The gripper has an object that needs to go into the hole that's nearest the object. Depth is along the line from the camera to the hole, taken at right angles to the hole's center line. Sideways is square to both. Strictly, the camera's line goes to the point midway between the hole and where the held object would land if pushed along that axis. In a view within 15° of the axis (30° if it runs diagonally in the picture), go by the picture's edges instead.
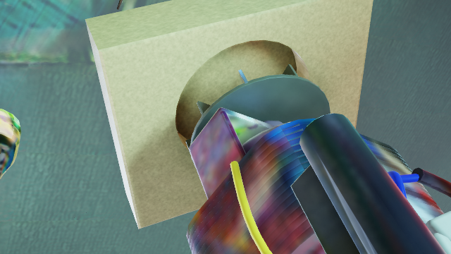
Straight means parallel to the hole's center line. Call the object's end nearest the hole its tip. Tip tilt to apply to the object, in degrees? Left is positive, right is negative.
+6.0°

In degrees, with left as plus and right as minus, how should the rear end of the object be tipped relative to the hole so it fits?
-6.0°

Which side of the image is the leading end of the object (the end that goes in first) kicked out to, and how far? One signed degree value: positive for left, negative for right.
-6.0°

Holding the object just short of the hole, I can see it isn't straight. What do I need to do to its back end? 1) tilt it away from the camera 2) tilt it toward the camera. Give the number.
2

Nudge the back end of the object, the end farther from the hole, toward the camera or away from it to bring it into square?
Toward the camera

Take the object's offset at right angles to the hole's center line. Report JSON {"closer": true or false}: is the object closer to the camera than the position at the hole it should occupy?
{"closer": false}

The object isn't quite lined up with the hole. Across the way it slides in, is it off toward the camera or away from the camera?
away
